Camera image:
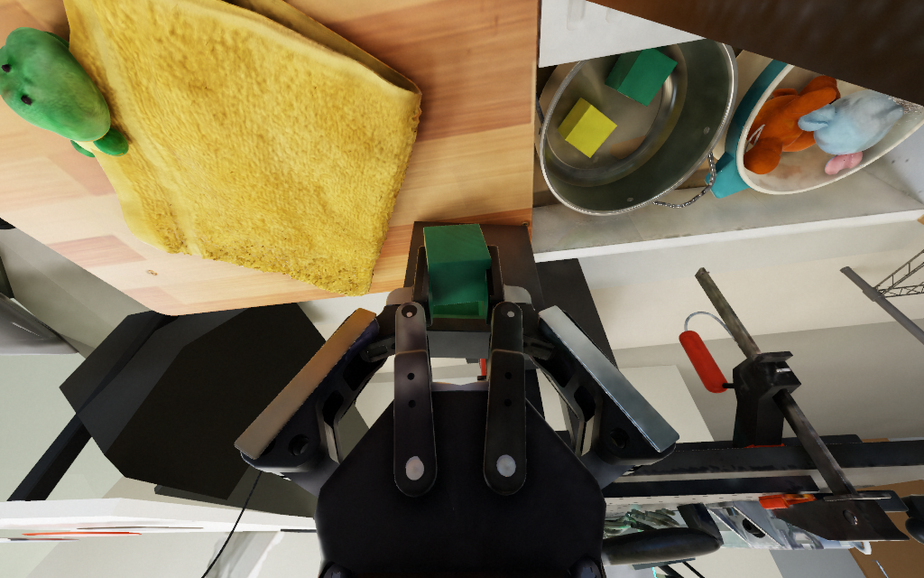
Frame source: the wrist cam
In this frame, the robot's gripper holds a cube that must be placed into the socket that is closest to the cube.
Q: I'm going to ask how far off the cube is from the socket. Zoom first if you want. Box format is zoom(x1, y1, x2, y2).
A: zoom(380, 210, 530, 360)
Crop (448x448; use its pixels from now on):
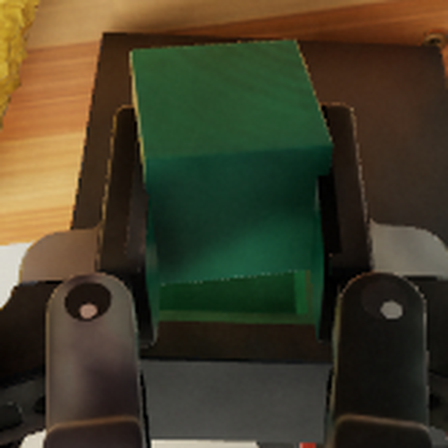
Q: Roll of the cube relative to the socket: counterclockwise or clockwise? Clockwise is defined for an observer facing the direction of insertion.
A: counterclockwise
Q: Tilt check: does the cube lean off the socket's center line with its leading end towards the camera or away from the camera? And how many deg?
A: 4° towards
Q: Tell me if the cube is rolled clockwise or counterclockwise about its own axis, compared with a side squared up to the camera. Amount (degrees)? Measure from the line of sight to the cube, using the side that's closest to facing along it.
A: 9° counterclockwise
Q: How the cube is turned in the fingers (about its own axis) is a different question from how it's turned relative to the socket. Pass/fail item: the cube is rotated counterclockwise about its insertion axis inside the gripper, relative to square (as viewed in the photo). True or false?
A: True
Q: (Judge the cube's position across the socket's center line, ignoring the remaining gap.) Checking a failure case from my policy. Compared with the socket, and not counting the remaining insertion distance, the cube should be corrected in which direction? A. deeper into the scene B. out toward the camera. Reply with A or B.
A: A
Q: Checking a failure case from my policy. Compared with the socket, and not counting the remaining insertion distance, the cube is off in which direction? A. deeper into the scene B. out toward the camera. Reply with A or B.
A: B
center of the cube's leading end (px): (223, 220)
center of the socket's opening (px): (228, 250)
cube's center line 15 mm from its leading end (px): (225, 159)
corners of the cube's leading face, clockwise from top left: (138, 174), (285, 162), (316, 271), (151, 287)
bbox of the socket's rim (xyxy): [148, 192, 307, 314]
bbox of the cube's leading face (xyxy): [138, 162, 316, 287]
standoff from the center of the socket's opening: 19.7 mm
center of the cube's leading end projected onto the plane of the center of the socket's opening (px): (220, 284)
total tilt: 4°
